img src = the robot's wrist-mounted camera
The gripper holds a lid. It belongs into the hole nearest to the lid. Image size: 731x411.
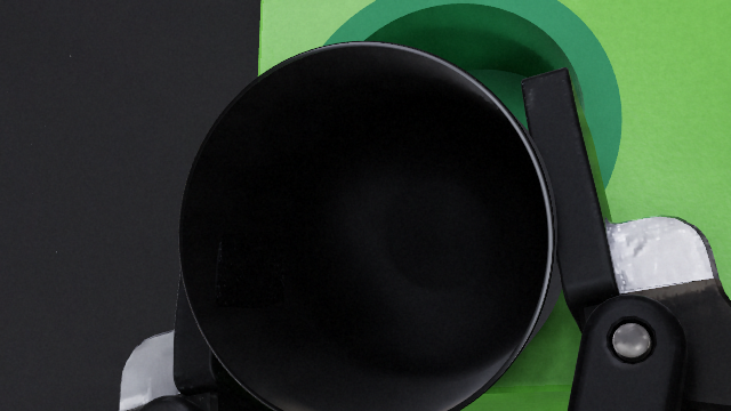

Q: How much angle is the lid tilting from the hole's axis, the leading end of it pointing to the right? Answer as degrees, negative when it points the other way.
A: 1
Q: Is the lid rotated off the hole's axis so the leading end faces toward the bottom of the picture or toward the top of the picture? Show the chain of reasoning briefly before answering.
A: Leading end at (440, 235)
50 mm back along its center line: (360, 237)
If it were straight, that would be at (363, 139)
The difference has a component of 92.7 px toward the bottom of the picture
At about 6.74 px/mm, that's 92.7 / 6.74 = 13.8 mm
Its rear end leans asin(13.8 / 50) = 16° that way, so its leading end points toward the top of the picture
=> Up
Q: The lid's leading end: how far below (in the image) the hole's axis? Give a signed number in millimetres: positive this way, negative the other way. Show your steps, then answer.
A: Leading end at (440, 235), hole at (443, 125)
Gap along the axis ≈ 3.7 mm
Pushed straight in, it lands at (444, 240)
Its miss has a component of 114.4 px toward the bottom of the picture
Scale that way ≈ 4.66 px/mm
Offset = 114.4 / 4.66 = 24.5 mm
=> 24.5
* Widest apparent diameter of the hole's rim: 277 px
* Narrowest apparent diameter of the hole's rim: 247 px
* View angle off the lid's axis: 13 degrees
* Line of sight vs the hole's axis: 26 degrees
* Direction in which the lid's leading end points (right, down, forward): [0.30, 0.03, 0.95]
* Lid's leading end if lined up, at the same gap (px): (439, 118)
